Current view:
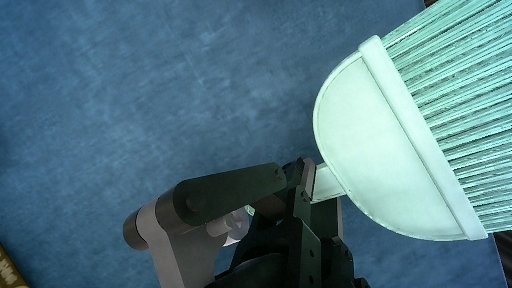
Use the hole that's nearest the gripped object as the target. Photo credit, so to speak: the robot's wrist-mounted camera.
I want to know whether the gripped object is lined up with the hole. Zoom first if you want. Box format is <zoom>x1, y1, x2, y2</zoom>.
<zoom>200, 170, 300, 270</zoom>
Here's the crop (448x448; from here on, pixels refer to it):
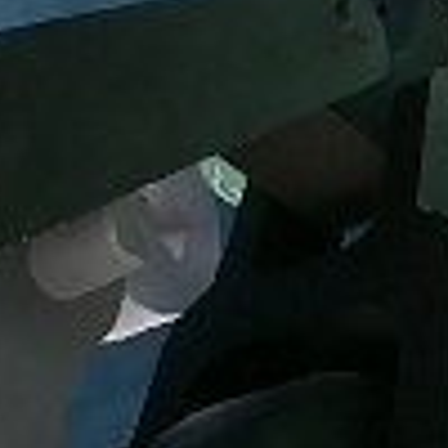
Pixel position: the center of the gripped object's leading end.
[215, 171]
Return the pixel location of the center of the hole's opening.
[152, 198]
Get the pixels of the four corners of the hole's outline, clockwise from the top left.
[125, 138], [192, 226], [178, 260], [108, 169]
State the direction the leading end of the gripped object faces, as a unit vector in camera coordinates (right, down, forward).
[-0.73, 0.40, 0.55]
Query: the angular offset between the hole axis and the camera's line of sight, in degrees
54
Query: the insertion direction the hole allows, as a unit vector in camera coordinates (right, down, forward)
[-0.80, 0.44, 0.40]
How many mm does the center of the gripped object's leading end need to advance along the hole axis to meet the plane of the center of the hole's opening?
15 mm
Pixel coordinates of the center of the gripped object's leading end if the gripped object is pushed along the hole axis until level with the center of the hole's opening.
[150, 198]
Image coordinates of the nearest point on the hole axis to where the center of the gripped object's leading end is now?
[216, 172]
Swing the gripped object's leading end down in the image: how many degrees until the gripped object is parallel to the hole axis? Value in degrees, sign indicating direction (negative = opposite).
2
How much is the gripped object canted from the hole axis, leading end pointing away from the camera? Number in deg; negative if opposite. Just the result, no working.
10
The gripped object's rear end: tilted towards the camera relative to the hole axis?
yes
